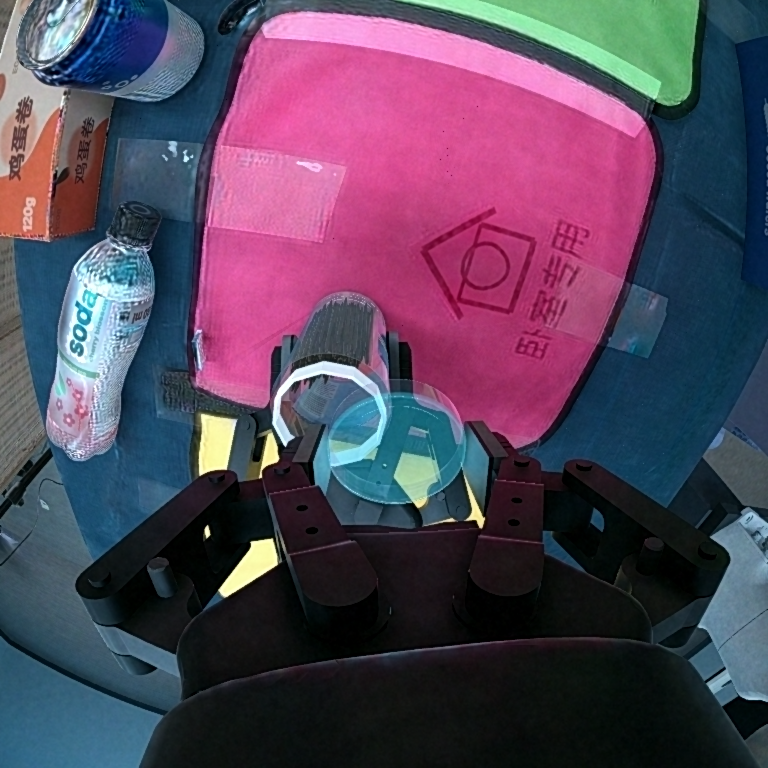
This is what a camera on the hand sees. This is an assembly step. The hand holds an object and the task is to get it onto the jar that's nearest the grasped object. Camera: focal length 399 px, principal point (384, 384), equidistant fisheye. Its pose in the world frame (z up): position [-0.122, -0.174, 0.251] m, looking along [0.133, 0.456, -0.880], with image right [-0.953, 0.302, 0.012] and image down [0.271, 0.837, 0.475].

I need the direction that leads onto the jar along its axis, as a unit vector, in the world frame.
[0.00, 0.00, -1.00]
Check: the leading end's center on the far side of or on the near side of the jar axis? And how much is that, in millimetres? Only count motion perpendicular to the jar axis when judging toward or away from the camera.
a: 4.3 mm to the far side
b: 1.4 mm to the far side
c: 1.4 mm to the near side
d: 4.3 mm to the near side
b
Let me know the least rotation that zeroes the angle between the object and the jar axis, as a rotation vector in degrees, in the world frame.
[0, 0, 0]
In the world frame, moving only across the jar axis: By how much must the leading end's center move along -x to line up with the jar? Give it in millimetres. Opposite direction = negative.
-25.6
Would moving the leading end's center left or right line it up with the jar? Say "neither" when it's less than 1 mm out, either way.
left
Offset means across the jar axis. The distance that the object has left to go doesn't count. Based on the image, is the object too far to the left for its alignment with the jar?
No
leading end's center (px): (395, 437)
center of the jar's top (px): (328, 422)
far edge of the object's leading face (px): (389, 486)
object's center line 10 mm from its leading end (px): (396, 452)
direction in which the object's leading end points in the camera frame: [-0.02, -0.48, 0.88]
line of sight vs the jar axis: 35°
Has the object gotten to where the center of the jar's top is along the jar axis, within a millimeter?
no
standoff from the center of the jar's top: 5.7 mm
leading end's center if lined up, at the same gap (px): (326, 430)
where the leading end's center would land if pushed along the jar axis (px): (395, 429)
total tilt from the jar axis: 0°
